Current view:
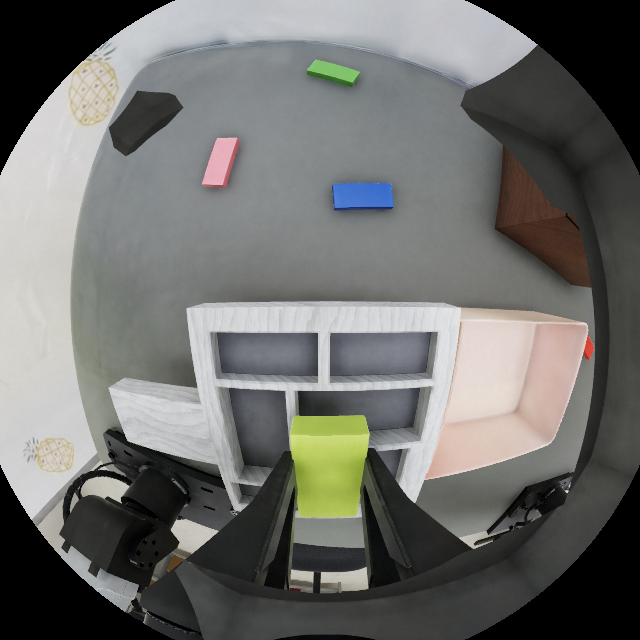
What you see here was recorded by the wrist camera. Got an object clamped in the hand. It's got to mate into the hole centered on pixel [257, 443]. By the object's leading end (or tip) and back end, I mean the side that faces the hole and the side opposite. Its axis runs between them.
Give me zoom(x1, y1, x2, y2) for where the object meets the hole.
zoom(200, 260, 510, 570)
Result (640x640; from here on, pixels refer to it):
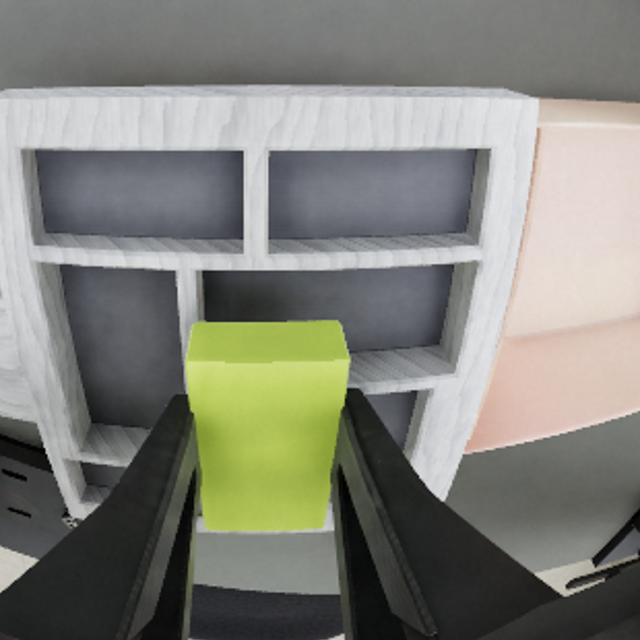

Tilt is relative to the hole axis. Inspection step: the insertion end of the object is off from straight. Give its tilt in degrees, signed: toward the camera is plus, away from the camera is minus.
2°

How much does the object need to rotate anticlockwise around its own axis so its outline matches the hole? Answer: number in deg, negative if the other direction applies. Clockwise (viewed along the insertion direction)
-1

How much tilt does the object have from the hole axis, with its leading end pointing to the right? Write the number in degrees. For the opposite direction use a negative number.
0

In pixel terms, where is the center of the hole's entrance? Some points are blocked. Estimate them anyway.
[118, 379]

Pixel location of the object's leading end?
[265, 421]

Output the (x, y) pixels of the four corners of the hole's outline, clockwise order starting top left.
[31, 261], [178, 270], [193, 466], [76, 454]

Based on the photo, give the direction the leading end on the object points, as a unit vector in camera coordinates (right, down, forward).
[0.01, -0.22, 0.98]

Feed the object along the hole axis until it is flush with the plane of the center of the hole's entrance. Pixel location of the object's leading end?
[264, 400]
